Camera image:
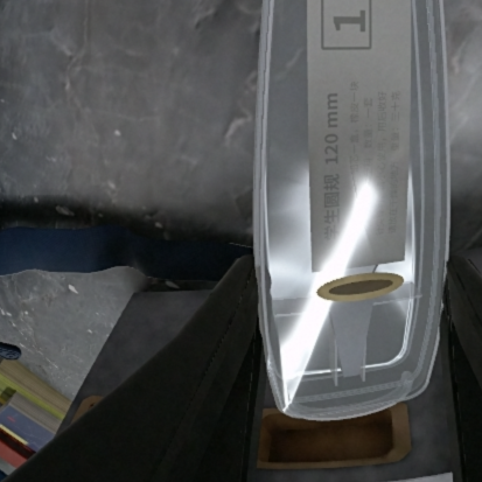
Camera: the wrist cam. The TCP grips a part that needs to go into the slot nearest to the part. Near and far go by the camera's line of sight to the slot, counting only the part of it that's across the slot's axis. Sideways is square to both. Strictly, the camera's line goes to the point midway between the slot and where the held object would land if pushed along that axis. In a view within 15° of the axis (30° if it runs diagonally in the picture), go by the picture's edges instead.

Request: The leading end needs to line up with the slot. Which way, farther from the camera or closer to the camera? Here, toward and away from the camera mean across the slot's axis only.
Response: Closer

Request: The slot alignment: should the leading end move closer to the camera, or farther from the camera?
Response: Closer

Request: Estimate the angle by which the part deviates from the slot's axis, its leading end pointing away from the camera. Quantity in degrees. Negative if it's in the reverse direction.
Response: -5

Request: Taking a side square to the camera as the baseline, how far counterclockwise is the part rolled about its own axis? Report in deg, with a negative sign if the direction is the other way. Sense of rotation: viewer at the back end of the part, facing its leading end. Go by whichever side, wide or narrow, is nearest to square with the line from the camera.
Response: +14

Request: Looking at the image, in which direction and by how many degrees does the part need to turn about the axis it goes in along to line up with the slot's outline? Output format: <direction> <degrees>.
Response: clockwise 15

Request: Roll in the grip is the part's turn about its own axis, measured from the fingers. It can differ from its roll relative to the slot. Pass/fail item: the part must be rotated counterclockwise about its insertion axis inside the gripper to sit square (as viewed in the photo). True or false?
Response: False

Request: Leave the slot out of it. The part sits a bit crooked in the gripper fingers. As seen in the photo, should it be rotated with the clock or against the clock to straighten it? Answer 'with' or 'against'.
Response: with

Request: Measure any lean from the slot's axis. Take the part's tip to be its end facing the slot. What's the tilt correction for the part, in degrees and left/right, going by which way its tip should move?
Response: 16° right

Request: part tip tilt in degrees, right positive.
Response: -16

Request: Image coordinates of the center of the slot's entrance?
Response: [322, 435]

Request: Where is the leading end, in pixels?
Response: [349, 414]

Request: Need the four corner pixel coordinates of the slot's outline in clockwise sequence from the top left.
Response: [261, 413], [390, 403], [394, 455], [252, 462]

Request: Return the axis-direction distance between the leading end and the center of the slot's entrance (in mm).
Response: 2.7
